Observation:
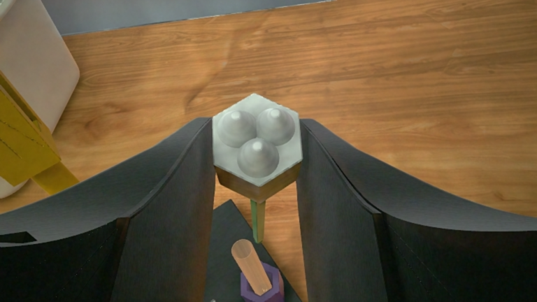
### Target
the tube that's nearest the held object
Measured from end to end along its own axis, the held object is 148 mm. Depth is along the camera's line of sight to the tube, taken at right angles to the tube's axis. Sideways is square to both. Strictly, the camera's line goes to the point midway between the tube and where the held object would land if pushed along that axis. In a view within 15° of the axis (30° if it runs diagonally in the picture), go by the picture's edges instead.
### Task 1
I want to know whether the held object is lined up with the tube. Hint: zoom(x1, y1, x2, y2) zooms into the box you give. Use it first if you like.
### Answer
zoom(210, 180, 320, 290)
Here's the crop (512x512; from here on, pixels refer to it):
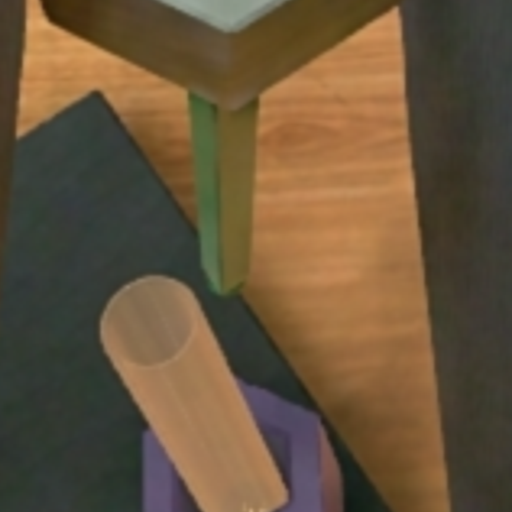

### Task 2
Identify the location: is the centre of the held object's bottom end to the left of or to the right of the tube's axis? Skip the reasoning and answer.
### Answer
right

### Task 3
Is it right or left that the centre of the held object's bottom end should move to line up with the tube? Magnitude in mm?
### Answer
left, 10.2 mm

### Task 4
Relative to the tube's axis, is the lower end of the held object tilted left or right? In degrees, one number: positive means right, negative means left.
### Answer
-3

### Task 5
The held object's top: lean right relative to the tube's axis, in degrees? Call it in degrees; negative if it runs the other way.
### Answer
3

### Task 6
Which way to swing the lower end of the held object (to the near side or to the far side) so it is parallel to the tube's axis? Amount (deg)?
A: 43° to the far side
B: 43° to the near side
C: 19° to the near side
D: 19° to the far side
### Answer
C

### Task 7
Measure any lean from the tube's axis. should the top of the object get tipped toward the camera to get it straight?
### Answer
no

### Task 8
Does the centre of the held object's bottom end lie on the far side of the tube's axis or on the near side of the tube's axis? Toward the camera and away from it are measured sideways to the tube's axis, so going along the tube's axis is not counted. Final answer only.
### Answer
near side

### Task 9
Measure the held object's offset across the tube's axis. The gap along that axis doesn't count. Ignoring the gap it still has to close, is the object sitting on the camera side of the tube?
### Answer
Yes

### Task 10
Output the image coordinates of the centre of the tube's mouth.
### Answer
(150, 323)

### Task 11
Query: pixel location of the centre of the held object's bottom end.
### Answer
(226, 278)

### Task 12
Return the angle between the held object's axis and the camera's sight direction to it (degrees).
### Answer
9°

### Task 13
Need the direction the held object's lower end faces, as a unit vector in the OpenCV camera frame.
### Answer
[-0.02, 0.35, 0.94]

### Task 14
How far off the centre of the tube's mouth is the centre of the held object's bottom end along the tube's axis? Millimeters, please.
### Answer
20.2 mm

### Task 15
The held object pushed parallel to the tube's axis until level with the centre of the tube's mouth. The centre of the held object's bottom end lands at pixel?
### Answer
(257, 348)

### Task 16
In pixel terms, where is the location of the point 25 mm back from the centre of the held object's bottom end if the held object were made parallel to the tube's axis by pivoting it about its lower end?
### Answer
(181, 175)
